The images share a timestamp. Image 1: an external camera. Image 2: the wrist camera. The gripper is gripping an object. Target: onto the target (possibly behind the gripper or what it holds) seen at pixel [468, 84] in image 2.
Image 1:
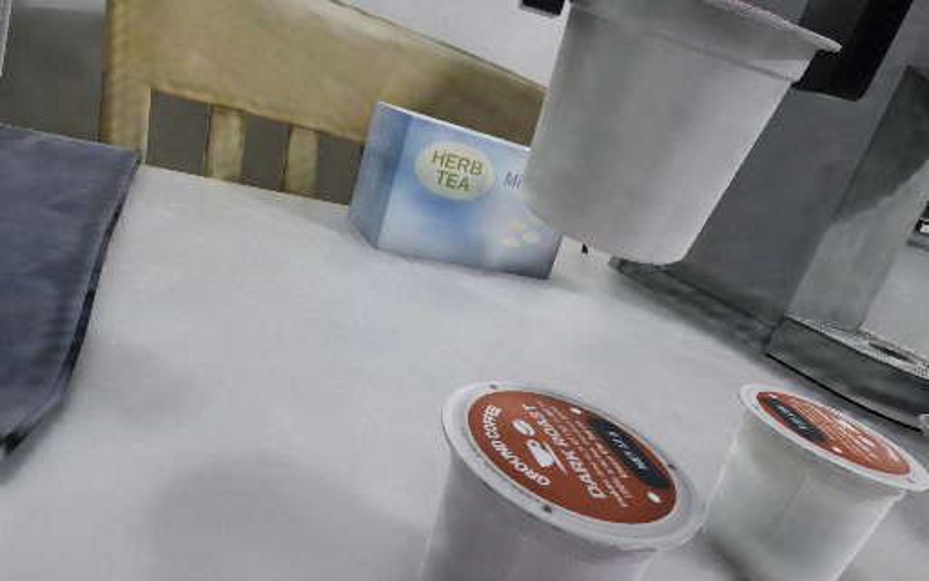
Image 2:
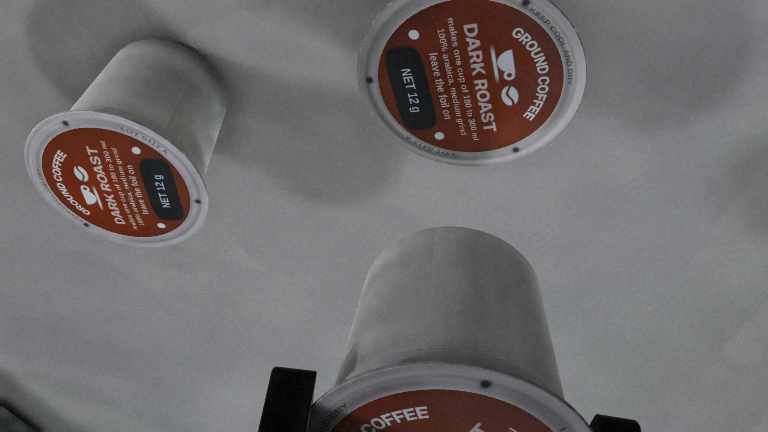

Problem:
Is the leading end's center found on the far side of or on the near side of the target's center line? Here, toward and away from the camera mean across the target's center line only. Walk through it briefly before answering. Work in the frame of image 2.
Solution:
Image 2: leading end at (451, 294), target at (468, 84)
Image 1: leading end at (599, 222), target at (572, 443)
Let g be the gap along the axis, d the offset away from image 2's camera, and s the offset to the right in image 2
s ≈ 0.0 mm
In image 2 it looks 44.0 mm out along the axis: 0.58 g + 0.81 d = 44.0
In image 1 it looks 44.6 mm out along the axis: 0.9 g + 0.39 d - 0.2 s = 44.6
Solving: g = 37.7 mm, d = 27.3 mm
Answer: far side
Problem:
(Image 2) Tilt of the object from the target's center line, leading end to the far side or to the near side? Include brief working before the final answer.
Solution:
If it were straight, the object would be seen about 52° from end-on
It's seen about 41° from end-on
Its back end leans 52 - 41 = 11° to the near side, so its leading end points to the far side
Answer: far side
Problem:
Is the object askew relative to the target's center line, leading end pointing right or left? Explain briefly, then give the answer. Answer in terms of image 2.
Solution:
Leading end at (451, 294)
30 mm back along its center line: (447, 404)
If it were straight, that would be at (441, 422)
The difference has a component of 4.7 px right
At about 5.53 px/mm, that's 4.7 / 5.53 = 0.8 mm
Its back end leans asin(0.8 / 30) = 2° that way, so its leading end points left
Answer: left
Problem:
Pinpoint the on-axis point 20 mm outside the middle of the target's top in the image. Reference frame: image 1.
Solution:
(611, 349)
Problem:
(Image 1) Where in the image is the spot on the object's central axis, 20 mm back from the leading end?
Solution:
(639, 131)
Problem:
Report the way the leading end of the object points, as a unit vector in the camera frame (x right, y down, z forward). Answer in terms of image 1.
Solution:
[-0.29, 0.84, 0.46]
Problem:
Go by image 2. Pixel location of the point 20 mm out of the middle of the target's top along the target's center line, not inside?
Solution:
(464, 142)
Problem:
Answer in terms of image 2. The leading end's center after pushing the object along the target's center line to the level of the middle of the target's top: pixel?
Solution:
(461, 174)
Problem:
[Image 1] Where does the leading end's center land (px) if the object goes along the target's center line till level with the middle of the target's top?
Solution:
(539, 377)
